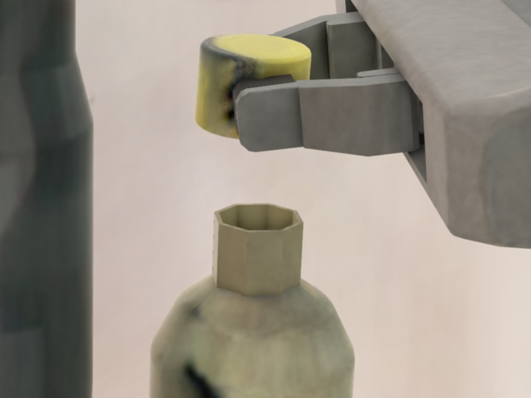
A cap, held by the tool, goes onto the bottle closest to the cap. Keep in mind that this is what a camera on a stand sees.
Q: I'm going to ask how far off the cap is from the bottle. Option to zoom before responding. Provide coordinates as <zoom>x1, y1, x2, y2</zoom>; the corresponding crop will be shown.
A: <zoom>70, 0, 400, 330</zoom>
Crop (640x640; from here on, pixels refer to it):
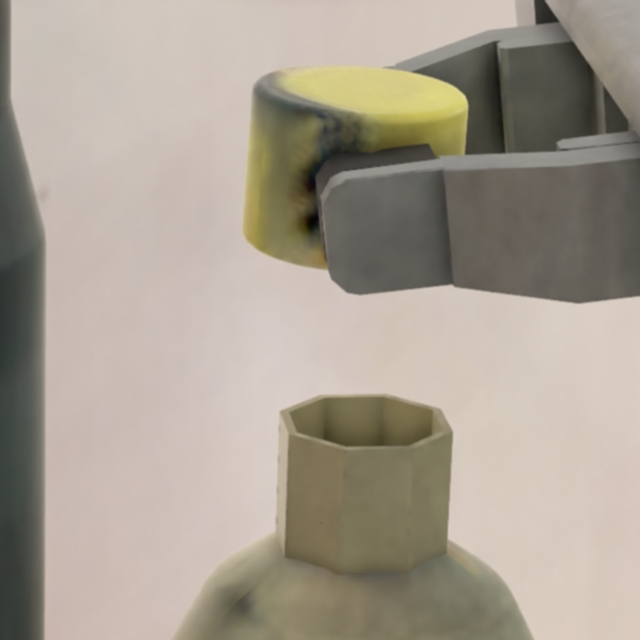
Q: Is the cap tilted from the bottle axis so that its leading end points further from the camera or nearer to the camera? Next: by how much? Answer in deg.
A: further, 0.5°
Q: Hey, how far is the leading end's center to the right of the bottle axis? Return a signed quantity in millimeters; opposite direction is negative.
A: -4
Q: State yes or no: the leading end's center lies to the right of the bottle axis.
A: no
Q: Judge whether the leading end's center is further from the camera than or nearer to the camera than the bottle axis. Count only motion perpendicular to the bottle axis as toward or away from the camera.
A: nearer
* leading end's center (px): [349, 243]
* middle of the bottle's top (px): [365, 421]
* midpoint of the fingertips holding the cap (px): [301, 183]
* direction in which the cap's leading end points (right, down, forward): [-0.07, 0.94, 0.33]
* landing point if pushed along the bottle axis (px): [342, 421]
